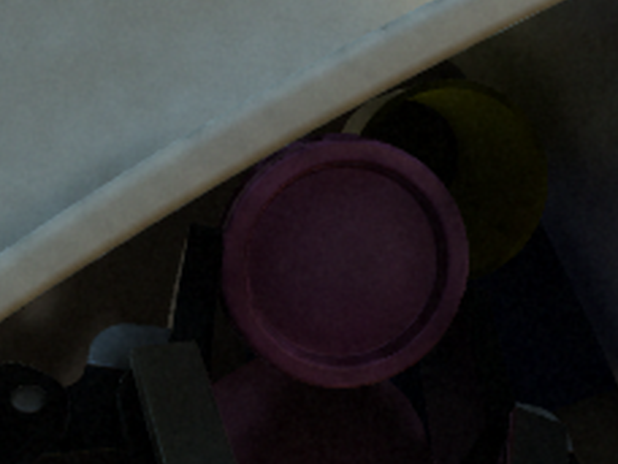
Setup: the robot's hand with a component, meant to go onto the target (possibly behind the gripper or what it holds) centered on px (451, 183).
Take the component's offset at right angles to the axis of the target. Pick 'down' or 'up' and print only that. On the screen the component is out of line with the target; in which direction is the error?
down
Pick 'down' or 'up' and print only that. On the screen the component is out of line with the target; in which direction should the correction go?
up
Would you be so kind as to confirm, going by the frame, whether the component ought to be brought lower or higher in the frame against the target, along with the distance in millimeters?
Higher, 12 mm
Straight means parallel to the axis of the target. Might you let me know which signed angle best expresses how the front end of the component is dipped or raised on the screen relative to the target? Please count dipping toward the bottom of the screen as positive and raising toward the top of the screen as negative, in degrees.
+5°
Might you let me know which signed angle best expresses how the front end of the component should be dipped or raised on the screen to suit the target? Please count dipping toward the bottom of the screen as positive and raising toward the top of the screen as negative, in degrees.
-5°
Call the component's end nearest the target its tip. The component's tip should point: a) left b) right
b
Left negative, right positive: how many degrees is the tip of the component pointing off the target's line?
-5°
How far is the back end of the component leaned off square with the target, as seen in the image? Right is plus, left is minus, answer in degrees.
5°
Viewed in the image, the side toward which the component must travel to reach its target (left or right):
Right
